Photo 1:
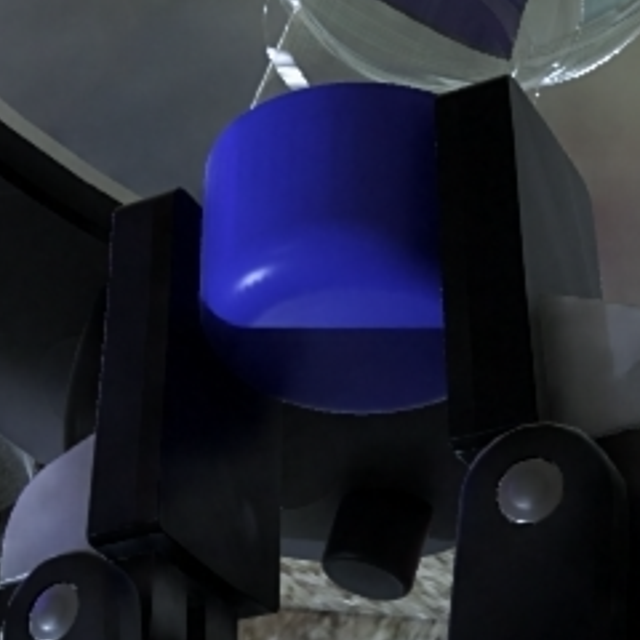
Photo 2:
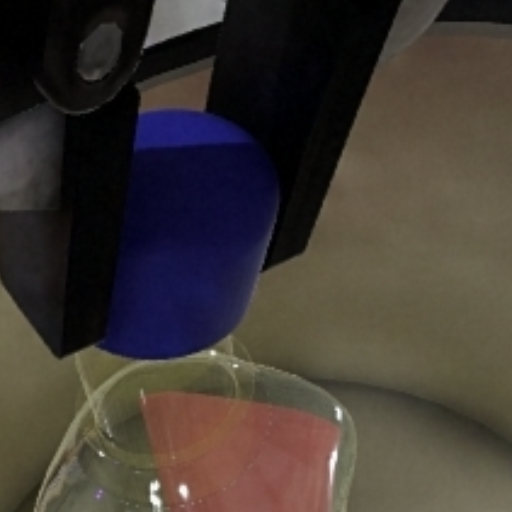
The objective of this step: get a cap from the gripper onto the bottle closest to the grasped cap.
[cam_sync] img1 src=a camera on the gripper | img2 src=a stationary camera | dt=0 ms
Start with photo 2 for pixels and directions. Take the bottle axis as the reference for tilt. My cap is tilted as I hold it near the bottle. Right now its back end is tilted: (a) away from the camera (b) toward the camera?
b
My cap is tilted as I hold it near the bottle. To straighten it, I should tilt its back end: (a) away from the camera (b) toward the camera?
a
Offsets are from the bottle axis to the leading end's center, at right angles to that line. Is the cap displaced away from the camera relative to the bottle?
Yes
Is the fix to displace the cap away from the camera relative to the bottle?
No
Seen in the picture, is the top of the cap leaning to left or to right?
right
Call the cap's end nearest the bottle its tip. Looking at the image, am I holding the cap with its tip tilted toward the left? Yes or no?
Yes
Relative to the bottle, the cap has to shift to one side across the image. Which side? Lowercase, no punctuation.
left
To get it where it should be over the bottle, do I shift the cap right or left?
left
